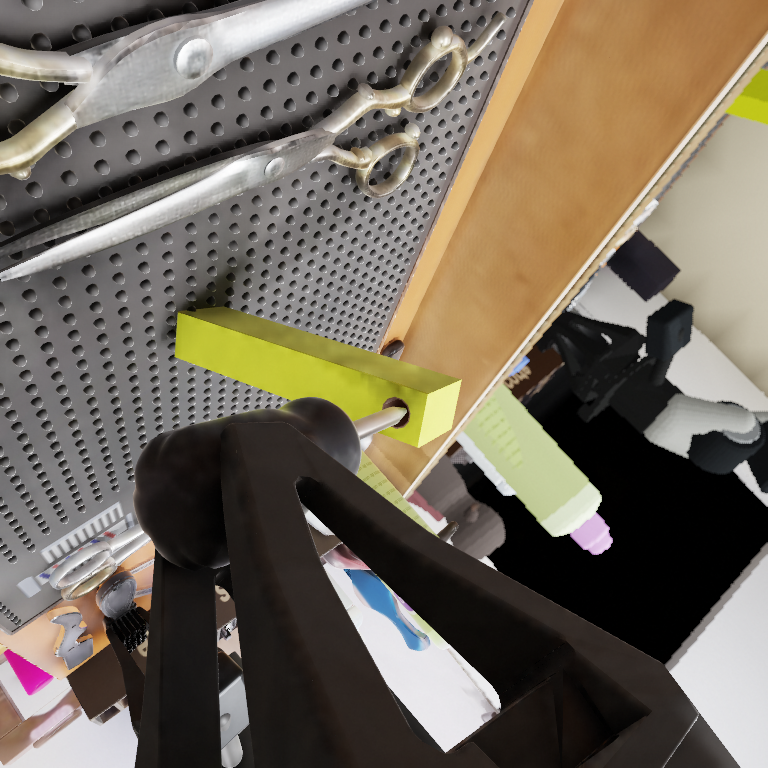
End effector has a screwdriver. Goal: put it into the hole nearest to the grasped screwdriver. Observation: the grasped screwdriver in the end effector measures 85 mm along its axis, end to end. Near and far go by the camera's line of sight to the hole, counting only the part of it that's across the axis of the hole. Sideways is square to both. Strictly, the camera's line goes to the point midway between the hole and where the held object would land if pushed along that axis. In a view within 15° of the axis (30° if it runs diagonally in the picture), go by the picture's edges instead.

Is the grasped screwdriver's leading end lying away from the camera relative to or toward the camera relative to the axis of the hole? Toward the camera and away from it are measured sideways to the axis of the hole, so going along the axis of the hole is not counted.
toward
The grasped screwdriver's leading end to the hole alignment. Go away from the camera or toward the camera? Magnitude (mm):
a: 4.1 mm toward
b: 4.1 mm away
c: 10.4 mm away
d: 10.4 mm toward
b
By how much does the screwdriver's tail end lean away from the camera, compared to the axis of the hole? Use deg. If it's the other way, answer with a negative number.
-1
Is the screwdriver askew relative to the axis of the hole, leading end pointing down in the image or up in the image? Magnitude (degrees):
down, 1°
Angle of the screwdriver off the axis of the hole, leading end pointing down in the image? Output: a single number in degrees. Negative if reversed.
1
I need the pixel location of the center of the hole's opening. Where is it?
(395, 412)
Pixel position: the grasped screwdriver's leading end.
(405, 410)
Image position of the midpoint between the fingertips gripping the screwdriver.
(220, 468)
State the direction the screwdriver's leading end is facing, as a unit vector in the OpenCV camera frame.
[0.49, -0.16, 0.86]
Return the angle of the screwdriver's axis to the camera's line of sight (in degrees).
30°
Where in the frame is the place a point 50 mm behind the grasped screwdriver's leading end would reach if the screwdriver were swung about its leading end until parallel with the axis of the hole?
(293, 460)
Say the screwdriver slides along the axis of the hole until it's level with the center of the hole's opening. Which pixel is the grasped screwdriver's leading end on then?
(407, 409)
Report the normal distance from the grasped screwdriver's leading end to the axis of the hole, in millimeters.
4.1 mm
